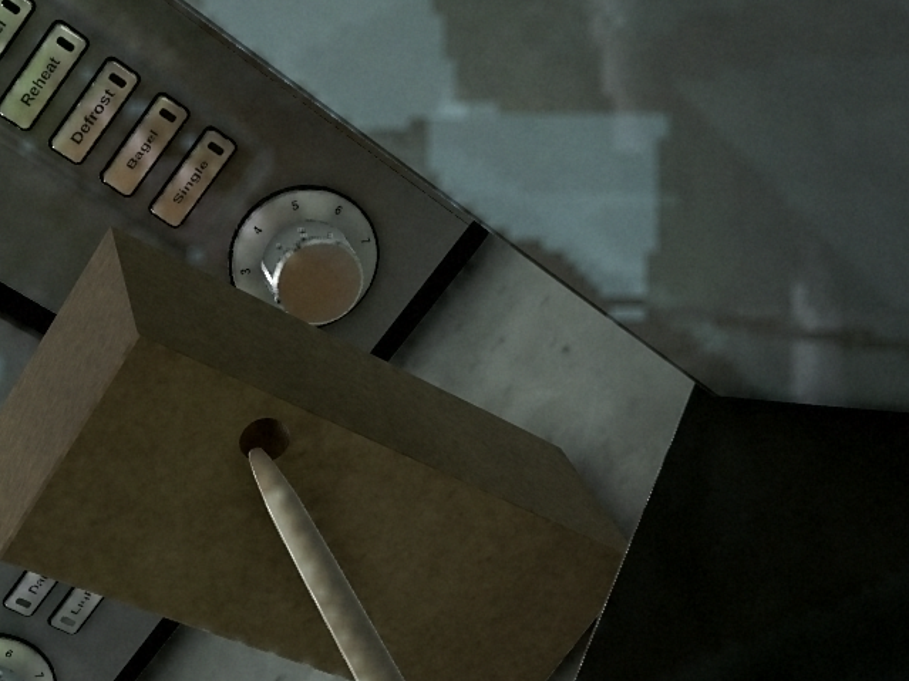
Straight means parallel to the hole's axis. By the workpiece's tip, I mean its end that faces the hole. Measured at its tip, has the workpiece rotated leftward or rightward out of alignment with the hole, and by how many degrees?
Leftward, 6°
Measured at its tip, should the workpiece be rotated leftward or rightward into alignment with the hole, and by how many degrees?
Rightward, 6°
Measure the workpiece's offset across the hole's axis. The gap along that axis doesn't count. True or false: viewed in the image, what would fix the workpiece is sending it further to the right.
True
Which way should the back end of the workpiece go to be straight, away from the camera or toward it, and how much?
Toward the camera, 6 degrees.
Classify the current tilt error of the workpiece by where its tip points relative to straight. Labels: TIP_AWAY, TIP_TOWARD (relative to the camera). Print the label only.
TIP_TOWARD
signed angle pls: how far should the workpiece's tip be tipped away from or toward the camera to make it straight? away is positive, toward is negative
+6°
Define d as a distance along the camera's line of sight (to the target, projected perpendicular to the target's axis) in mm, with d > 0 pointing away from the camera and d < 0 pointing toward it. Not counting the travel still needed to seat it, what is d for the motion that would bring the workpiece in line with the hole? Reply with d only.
-1
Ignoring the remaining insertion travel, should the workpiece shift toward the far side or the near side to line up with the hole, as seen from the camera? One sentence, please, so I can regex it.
It should shift toward the near side.
